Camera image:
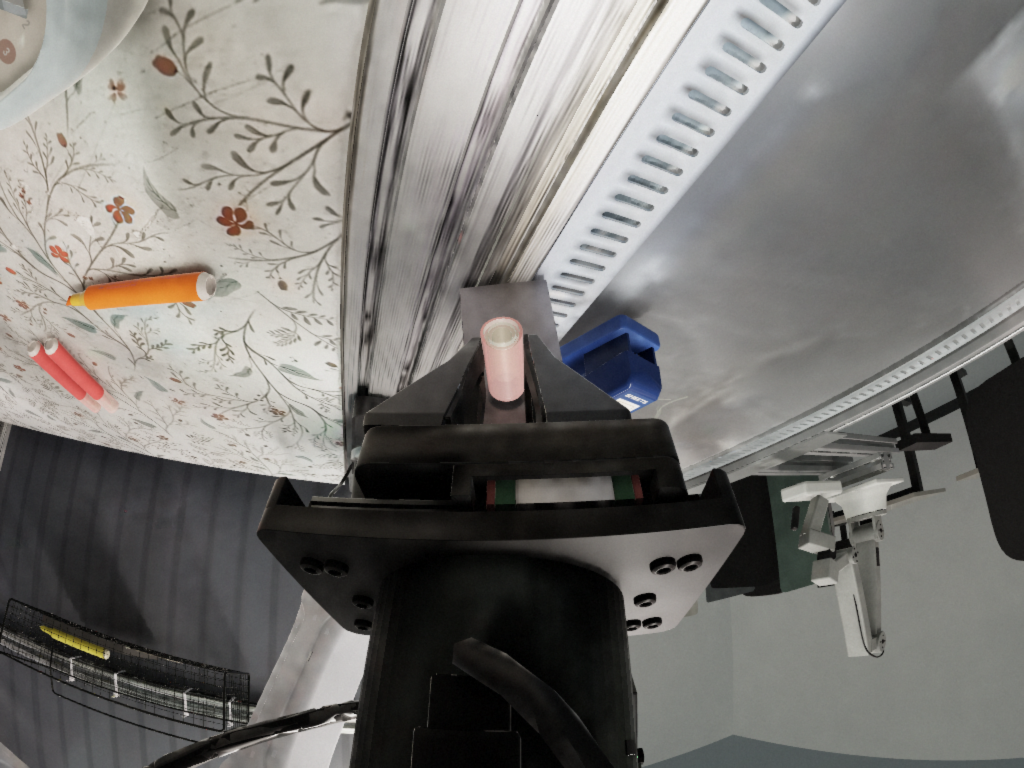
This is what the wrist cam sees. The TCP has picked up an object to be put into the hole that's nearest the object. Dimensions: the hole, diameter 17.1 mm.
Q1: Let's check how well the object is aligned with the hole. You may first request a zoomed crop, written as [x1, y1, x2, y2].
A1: [450, 280, 600, 430]
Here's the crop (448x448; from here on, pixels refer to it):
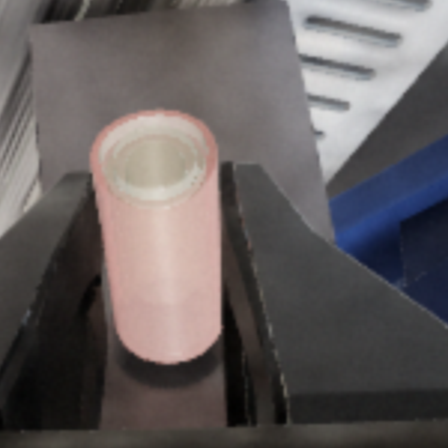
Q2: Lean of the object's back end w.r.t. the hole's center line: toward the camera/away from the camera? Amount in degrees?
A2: 7° away
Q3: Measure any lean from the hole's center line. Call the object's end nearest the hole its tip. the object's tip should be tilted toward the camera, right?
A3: no
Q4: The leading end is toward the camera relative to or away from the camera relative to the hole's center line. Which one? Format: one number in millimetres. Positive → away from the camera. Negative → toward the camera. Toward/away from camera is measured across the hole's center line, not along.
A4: 0
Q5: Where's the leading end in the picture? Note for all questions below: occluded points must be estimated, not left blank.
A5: (169, 316)
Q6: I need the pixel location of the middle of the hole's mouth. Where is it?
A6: (168, 332)
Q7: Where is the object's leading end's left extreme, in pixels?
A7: (114, 319)
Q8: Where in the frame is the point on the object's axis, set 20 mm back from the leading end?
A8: (161, 231)
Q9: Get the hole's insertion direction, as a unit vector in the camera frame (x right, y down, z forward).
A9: [0.01, 0.43, 0.90]
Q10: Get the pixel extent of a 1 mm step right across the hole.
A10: 7.1
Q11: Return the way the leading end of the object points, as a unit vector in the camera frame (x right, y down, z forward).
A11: [0.04, 0.53, 0.85]
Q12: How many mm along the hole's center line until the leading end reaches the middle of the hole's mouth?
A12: 5 mm
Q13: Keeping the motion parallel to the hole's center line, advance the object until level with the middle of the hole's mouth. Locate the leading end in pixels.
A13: (170, 331)
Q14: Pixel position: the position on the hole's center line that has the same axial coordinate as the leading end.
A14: (168, 317)
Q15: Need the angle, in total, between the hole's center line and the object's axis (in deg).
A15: 7
